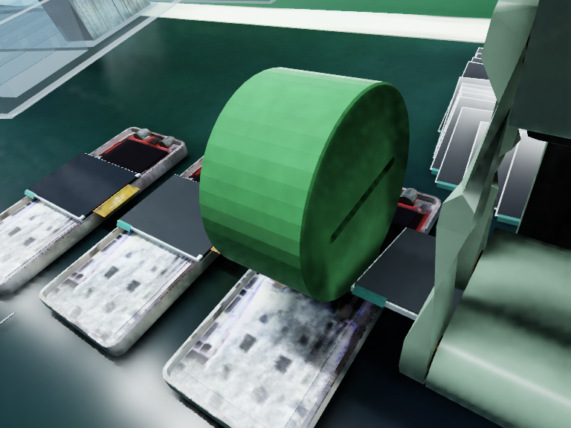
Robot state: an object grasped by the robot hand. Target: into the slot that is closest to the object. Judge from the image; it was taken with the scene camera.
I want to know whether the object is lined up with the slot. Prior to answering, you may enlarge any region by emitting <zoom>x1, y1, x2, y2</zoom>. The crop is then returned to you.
<zoom>250, 100, 550, 400</zoom>
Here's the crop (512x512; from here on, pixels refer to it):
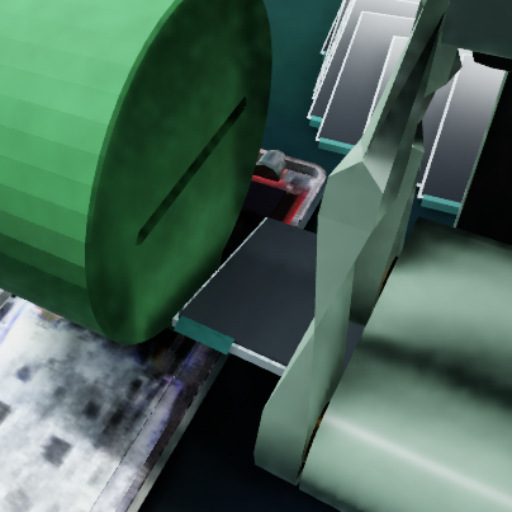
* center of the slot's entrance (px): [195, 166]
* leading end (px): [220, 267]
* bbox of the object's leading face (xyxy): [167, 219, 263, 327]
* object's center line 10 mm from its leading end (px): [265, 284]
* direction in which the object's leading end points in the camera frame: [-0.80, -0.30, 0.51]
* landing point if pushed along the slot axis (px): [194, 257]
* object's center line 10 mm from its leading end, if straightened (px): [265, 284]
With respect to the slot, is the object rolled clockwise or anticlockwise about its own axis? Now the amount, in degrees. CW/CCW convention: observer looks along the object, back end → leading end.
14.0° clockwise
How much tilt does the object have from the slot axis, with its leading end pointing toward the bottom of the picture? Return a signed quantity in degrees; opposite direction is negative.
-0.9
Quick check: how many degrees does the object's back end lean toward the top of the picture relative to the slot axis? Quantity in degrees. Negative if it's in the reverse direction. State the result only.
-0.9
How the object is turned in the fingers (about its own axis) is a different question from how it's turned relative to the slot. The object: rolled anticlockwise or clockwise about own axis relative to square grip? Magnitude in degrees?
15.0° clockwise
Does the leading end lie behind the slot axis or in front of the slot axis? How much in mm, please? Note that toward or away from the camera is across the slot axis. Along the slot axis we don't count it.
16.1 mm behind
